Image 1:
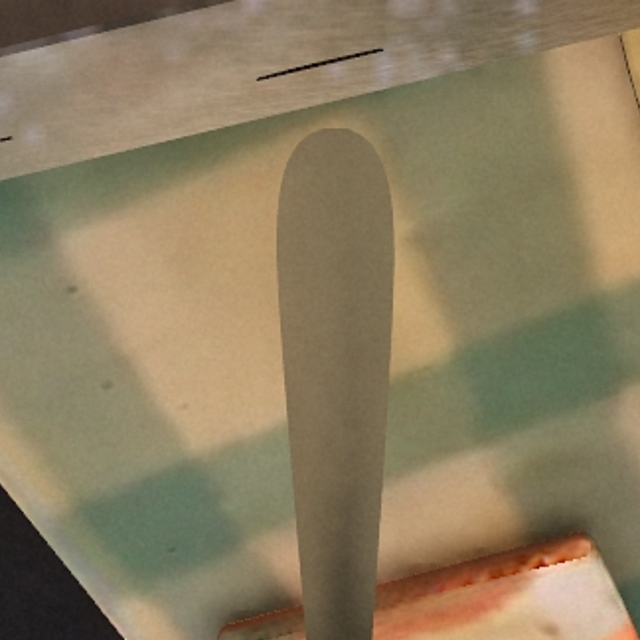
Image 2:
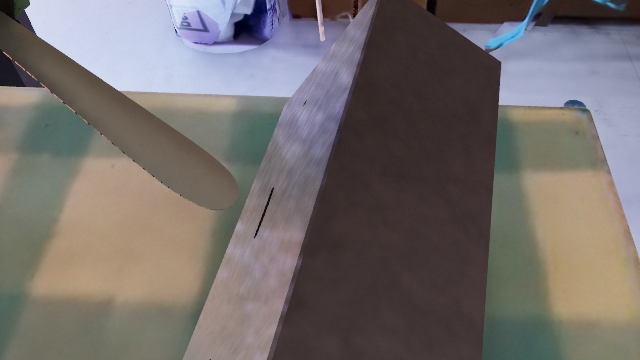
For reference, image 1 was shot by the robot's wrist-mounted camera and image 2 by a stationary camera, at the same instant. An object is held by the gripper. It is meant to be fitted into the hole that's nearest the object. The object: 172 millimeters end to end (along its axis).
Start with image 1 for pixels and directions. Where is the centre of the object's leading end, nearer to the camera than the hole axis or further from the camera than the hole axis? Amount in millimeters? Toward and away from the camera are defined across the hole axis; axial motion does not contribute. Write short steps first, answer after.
Image 1: leading end at [334, 128], hole at [319, 64]
Image 2: leading end at [234, 201], hole at [264, 211]
Let g be the gap along the axis, d the offset away from image 1's camera, and s the offset to the right in image 1
s ≈ 0.0 mm
In image 1 it looks 8.0 mm out along the axis: 0.98 g + 0.21 d = 8.0
In image 2 it looks 1.4 mm across the axis (down is positive): 0.56 d + 0.83 s = 1.4
Solving: g = 7.6 mm, d = 2.5 mm
=> 2.5 mm further
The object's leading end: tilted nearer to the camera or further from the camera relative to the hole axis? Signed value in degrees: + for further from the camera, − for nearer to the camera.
-6
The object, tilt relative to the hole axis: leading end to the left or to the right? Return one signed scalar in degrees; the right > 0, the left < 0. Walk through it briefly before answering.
Leading end at [334, 128]
50 mm back along its center line: [338, 503]
If it were straight, that would be at [420, 502]
The difference has a component of 81.4 px to the left
At about 7.36 px/mm, that's 81.4 / 7.36 = 11.1 mm
Its rear end leans asin(11.1 / 50) = 13° that way, so its leading end points to the right
=> 13
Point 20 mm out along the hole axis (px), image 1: [356, 221]
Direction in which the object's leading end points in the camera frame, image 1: [-0.01, -0.98, -0.21]
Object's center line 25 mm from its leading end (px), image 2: [154, 145]
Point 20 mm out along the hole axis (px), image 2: [194, 174]
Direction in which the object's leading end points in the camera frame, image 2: [0.81, 0.58, 0.05]
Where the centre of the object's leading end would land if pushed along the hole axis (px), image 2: [260, 215]
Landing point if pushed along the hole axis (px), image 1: [320, 68]
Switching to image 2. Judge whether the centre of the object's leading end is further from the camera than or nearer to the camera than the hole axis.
Further
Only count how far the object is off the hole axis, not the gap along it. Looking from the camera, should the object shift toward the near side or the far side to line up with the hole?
Near side
